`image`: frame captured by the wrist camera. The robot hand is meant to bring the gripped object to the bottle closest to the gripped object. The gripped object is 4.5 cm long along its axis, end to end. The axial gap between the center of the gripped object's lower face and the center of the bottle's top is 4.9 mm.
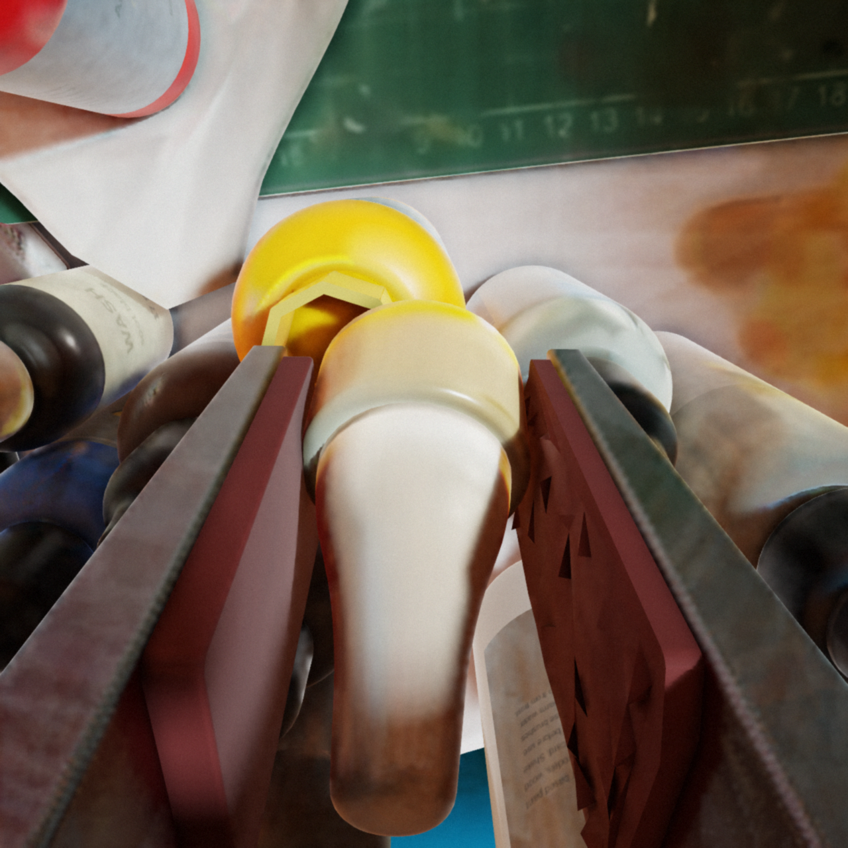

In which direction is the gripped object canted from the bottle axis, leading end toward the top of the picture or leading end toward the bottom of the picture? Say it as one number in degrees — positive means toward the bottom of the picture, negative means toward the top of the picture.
-19
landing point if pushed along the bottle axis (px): (420,377)
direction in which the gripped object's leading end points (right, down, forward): [0.03, -0.61, 0.79]
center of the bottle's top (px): (331,357)
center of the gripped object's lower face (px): (420,389)
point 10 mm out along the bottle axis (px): (319,379)
